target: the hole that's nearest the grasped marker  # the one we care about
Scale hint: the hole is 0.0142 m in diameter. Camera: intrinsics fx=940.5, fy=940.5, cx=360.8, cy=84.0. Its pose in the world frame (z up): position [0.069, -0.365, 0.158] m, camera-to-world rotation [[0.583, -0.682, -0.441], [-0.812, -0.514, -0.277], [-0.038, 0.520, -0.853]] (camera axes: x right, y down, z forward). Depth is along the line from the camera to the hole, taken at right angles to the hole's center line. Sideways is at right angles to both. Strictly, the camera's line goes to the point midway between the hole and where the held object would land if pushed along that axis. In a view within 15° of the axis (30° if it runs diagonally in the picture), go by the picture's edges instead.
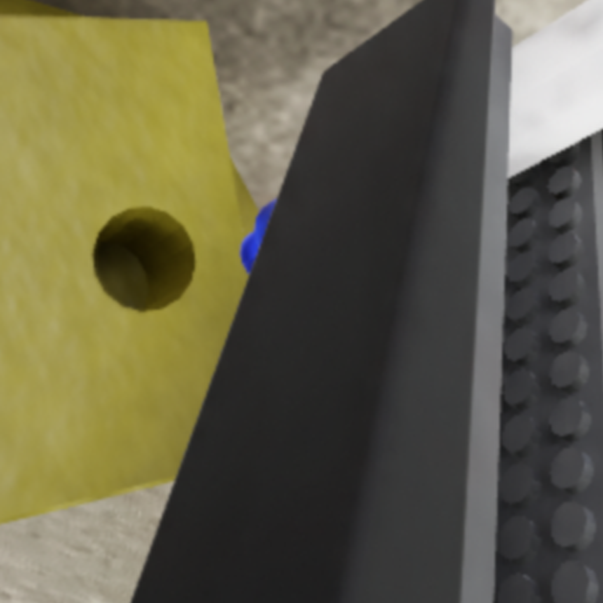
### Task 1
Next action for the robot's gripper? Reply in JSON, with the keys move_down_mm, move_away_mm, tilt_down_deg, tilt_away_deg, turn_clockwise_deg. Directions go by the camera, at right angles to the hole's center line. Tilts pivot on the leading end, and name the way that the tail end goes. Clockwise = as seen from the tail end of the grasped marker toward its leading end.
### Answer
{"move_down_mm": -7.8, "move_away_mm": -4.8, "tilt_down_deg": 0, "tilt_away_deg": -18, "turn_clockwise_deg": 0}

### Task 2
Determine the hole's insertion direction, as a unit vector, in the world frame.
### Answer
[-0.89, 0.00, -0.46]

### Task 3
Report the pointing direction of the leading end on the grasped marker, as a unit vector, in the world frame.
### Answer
[-0.96, 0.16, -0.21]

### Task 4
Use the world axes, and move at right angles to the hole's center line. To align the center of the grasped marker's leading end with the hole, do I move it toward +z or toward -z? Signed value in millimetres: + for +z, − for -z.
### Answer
-0.2
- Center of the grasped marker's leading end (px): [261, 258]
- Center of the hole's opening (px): [145, 258]
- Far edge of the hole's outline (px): [188, 233]
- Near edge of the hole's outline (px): [99, 284]
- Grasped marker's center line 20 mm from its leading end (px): [374, 192]
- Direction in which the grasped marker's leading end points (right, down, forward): [-0.68, 0.47, 0.56]
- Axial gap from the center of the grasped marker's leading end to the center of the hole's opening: 19.6 mm
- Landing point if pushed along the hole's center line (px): [202, 289]
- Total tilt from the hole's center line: 18°
